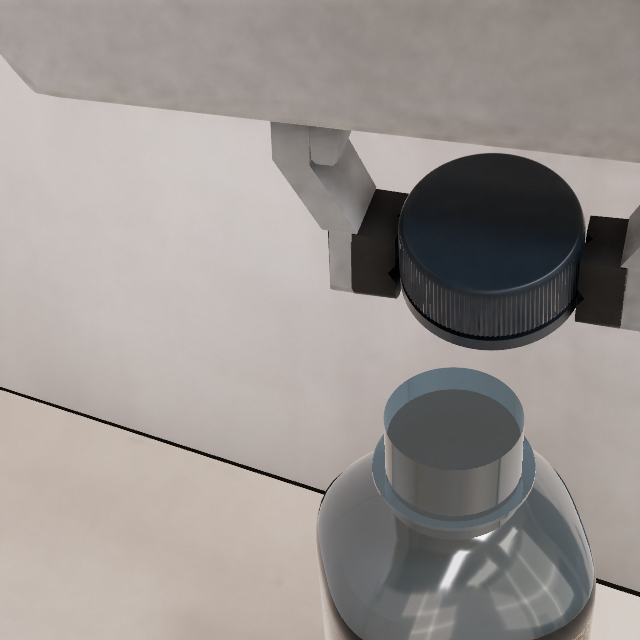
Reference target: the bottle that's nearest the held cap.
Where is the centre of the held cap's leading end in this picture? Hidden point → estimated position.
[491, 275]

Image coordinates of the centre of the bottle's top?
[453, 417]

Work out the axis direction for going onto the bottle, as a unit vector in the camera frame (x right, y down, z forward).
[0.06, 0.72, 0.69]

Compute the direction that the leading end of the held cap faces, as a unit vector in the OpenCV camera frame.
[0.09, 0.59, 0.80]

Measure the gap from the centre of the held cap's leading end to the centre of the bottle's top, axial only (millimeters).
42.7 mm

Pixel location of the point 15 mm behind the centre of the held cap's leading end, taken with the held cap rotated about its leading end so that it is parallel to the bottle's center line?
[492, 222]

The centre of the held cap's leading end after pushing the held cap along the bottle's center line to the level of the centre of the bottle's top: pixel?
[488, 412]

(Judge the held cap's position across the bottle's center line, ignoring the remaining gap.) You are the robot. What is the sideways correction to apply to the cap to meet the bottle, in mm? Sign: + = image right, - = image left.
-8.0 mm

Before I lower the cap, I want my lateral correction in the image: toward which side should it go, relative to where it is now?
The left.

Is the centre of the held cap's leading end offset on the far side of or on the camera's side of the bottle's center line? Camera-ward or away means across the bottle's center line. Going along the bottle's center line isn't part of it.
Far side

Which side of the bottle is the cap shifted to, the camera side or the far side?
The far side, 1.8 mm.

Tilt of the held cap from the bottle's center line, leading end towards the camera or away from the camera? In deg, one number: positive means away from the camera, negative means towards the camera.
10

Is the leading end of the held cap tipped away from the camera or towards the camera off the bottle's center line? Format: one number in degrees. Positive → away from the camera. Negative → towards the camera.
10
